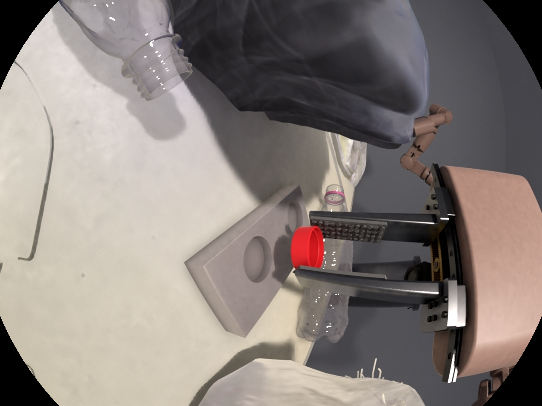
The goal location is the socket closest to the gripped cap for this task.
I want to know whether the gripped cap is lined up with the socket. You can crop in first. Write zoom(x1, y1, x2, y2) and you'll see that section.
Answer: zoom(230, 190, 350, 310)
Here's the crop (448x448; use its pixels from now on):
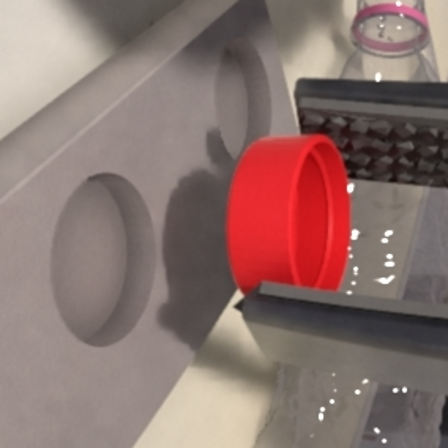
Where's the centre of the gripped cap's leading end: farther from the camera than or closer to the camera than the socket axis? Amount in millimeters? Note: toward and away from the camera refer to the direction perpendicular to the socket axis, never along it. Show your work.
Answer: Leading end at [262, 222], socket at [108, 260]
Gap along the axis ≈ 23.3 mm
Pushed straight in, it lands at [152, 221]
Its miss has a component of 42.7 px farther from the camera
Scale that way ≈ 3.1 px/mm
Offset = 42.7 / 3.1 = 13.8 mm
Answer: 13.8 mm farther
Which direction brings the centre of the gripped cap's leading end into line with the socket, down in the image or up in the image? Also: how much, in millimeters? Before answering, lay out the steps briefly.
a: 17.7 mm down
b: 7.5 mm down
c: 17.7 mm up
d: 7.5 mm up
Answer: Leading end at [262, 222], socket at [108, 260]
Gap along the axis ≈ 23.3 mm
Pushed straight in, it lands at [152, 221]
Its miss has a component of 40.4 px up in the image
Scale that way ≈ 5.39 px/mm
Offset = 40.4 / 5.39 = 7.5 mm
Answer: b
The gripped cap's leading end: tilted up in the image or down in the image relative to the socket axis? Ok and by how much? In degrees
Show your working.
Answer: Leading end at [262, 222]
10 mm back along its center line: [315, 223]
If it were straight, that would be at [315, 222]
The difference has a component of 0.9 px down in the image
At about 5.82 px/mm, that's 0.9 / 5.82 = 0.2 mm
Its rear end leans asin(0.2 / 10) = 1° that way, so its leading end points up in the image
Answer: 1° up
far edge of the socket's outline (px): [156, 260]
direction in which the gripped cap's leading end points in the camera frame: [-0.84, 0.09, 0.54]
